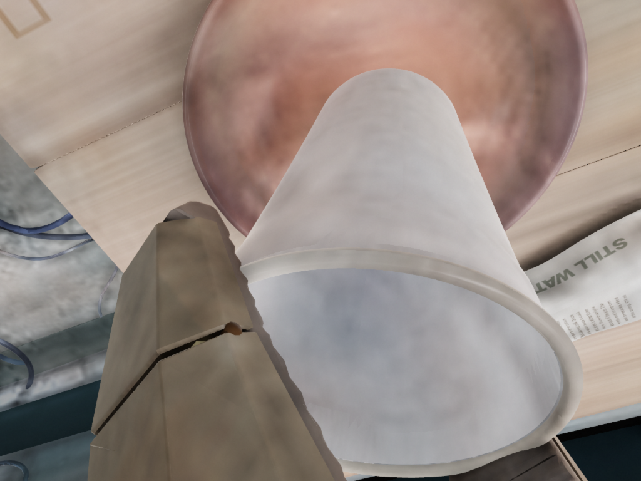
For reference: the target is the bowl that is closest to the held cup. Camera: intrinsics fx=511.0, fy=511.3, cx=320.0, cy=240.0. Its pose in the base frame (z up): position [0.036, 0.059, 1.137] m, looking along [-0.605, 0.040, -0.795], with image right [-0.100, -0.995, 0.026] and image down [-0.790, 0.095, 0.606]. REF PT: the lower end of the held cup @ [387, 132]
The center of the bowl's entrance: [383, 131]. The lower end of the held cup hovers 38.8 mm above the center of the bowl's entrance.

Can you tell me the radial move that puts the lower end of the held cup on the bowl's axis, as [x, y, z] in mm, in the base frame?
[-18.5, -2.9, 0.0]

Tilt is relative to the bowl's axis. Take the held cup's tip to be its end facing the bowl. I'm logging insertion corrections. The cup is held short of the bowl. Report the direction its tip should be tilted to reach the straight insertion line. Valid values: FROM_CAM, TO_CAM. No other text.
FROM_CAM

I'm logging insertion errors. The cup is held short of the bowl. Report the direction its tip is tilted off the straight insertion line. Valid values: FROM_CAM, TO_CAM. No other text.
TO_CAM

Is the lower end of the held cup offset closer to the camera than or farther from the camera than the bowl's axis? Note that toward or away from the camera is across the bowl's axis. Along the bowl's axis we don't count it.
Closer

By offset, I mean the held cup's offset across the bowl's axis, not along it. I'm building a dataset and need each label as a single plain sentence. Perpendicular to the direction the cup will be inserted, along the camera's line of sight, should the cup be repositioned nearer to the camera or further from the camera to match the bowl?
It should be repositioned further from the camera.

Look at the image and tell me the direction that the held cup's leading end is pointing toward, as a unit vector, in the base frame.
[0.11, -0.17, -0.98]

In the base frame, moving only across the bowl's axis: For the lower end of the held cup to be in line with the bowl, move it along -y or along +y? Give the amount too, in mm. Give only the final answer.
-y, 3 mm

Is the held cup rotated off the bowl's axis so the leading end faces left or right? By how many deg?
Right, 11°

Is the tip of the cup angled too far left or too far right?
Too far right

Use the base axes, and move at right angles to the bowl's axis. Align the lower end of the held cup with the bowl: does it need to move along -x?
Yes
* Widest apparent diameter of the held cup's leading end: 138 px
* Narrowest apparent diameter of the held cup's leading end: 119 px
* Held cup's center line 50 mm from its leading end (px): [381, 205]
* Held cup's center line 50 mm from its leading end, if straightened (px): [404, 192]
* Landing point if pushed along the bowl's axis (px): [377, 98]
